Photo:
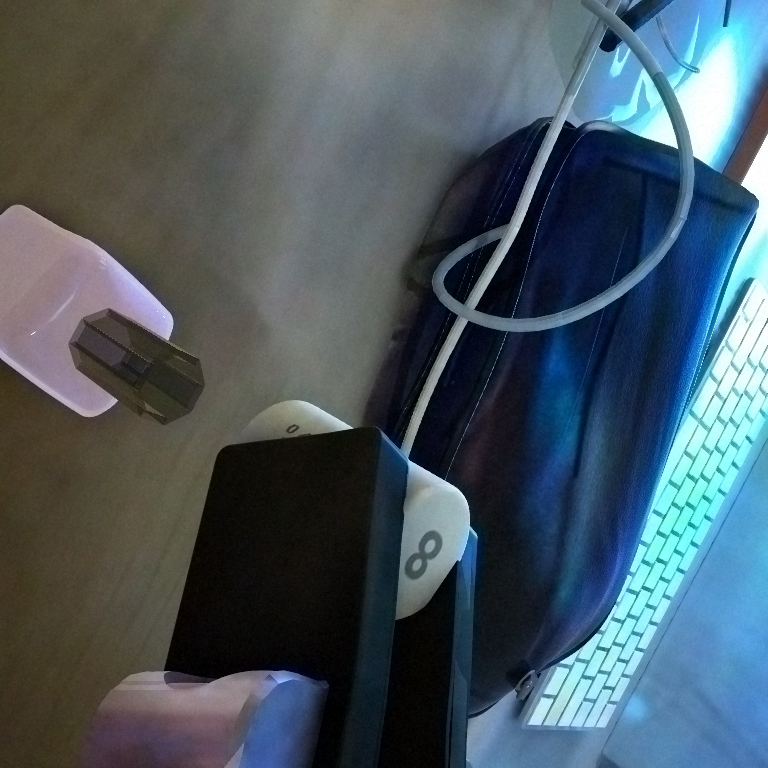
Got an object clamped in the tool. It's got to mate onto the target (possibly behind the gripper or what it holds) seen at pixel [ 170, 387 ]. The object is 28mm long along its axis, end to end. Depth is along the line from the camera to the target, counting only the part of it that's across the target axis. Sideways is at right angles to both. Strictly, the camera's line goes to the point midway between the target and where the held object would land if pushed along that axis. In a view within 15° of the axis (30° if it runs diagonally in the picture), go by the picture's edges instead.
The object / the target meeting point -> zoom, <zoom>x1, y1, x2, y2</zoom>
<zoom>100, 308, 560, 768</zoom>
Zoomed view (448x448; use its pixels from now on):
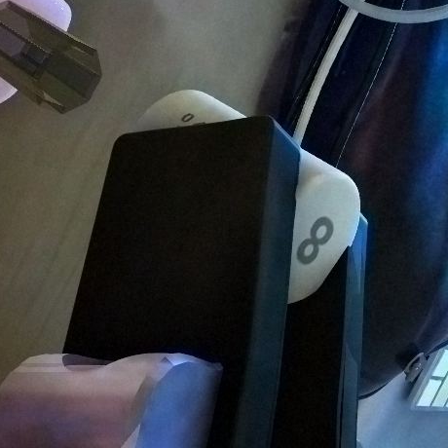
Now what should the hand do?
Move the object 3 mm further from the camera. Then slide it straight on.
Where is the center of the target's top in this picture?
(68, 77)
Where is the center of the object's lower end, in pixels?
(174, 148)
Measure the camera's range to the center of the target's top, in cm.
13.7 cm
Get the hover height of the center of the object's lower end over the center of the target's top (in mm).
33
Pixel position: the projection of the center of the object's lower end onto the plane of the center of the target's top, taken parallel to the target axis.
(56, 67)
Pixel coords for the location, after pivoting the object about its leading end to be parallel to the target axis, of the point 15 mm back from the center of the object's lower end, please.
(244, 196)
